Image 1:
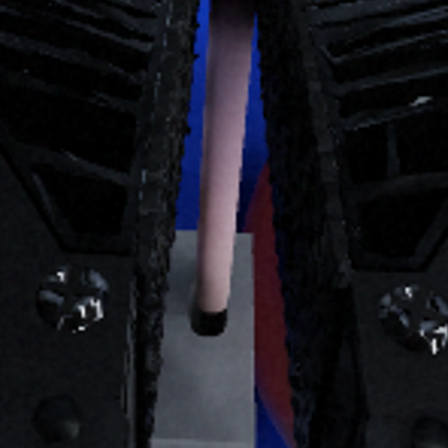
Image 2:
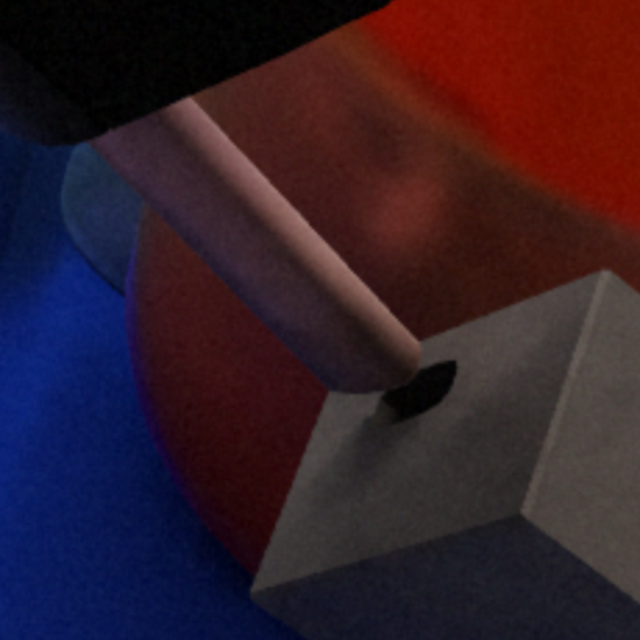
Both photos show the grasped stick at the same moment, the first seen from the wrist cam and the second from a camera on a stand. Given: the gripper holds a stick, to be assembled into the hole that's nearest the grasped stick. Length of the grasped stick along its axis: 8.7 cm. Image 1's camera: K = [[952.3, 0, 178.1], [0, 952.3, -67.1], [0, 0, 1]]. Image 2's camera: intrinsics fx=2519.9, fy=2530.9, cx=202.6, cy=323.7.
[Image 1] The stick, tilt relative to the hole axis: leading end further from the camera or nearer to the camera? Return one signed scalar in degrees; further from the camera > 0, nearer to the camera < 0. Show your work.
Leading end at (211, 285)
50 mm back along its center line: (226, 87)
If it were straight, that would be at (218, 39)
The difference has a component of 41.2 px nearer to the camera
At about 4.04 px/mm, that's 41.2 / 4.04 = 10.2 mm
Its tail end leans asin(10.2 / 50) = 12° that way, so its leading end points further from the camera
Answer: +12

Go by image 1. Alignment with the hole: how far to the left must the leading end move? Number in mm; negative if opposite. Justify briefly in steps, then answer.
Leading end at (211, 285), hole at (208, 305)
Gap along the axis ≈ 3.1 mm
Pushed straight in, it lands at (211, 298)
Its miss has a component of 2.8 px to the right
Scale that way ≈ 5.83 px/mm
Offset = 2.8 / 5.83 = 0.5 mm
Answer: +0.5

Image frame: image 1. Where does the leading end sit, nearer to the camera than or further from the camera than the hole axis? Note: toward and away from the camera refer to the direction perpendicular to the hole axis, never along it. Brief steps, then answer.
Image 1: leading end at (211, 285), hole at (208, 305)
Image 2: leading end at (383, 377), hole at (414, 394)
Let g be the gap along the axis, d the offset away from image 1's camera, and s the offset to the right in image 1
s ≈ 0.5 mm
In image 1 it looks 3.3 mm out along the axis: 0.66 g + 0.75 d = 3.3
In image 2 it looks 3.5 mm out along the axis: 0.9 g + 0.36 d + 0.25 s = 3.5
Solving: g = 3.1 mm, d = 1.7 mm
Answer: Further

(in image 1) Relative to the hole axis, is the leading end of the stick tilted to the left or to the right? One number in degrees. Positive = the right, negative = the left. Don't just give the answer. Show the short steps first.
Leading end at (211, 285)
50 mm back along its center line: (226, 87)
If it were straight, that would be at (218, 39)
The difference has a component of 8.7 px to the right
At about 7.03 px/mm, that's 8.7 / 7.03 = 1.2 mm
Its tail end leans asin(1.2 / 50) = 1° that way, so its leading end points to the left
Answer: -1
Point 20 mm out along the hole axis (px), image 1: (210, 217)
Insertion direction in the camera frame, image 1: [0.00, 0.89, 0.46]
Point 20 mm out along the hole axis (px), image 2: (268, 283)
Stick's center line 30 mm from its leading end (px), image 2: (203, 187)
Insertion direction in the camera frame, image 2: [0.75, 0.55, 0.36]
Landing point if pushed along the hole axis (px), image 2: (405, 394)

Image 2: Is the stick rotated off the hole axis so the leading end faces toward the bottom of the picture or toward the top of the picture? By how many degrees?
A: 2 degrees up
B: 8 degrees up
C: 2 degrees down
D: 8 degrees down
D

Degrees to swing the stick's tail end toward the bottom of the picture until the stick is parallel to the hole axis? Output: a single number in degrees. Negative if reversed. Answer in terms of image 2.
+8
